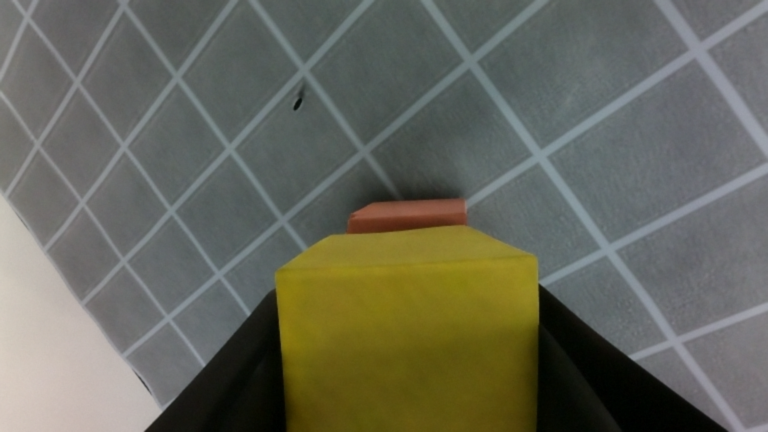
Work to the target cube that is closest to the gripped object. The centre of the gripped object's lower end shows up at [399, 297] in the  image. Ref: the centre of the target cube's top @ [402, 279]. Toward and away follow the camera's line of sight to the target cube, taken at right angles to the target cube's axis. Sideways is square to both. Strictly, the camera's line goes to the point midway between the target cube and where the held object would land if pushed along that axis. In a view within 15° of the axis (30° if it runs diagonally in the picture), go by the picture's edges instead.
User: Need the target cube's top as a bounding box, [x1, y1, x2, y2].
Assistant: [334, 212, 474, 341]
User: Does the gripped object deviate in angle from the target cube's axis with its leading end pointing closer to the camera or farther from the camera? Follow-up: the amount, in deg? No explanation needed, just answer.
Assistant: 12 degrees farther
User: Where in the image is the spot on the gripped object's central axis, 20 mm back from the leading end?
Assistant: [402, 335]
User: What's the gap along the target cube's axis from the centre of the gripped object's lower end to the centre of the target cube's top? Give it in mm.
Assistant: 6.7 mm
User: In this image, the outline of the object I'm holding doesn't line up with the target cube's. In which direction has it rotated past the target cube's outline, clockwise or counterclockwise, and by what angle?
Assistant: Clockwise, 2°.
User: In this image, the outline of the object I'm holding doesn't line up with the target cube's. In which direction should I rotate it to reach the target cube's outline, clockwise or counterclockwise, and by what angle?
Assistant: Counterclockwise, 2°.
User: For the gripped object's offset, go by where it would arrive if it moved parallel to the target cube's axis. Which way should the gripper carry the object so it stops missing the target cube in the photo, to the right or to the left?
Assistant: It should carry it to the left.
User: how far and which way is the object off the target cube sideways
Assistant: 1.3 mm right
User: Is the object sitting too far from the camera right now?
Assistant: Yes
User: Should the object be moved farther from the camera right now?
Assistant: No
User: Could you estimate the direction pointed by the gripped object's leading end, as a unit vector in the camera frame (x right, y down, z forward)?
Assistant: [0.04, -0.06, 1.00]
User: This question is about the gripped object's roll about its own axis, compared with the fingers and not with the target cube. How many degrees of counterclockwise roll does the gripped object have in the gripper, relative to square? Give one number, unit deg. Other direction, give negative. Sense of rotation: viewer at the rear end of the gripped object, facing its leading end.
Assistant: -1
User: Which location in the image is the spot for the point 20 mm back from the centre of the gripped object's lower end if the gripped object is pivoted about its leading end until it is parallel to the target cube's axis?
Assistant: [378, 347]
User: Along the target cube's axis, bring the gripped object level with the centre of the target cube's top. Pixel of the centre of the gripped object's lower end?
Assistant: [404, 286]
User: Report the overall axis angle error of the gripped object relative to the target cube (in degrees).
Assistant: 15
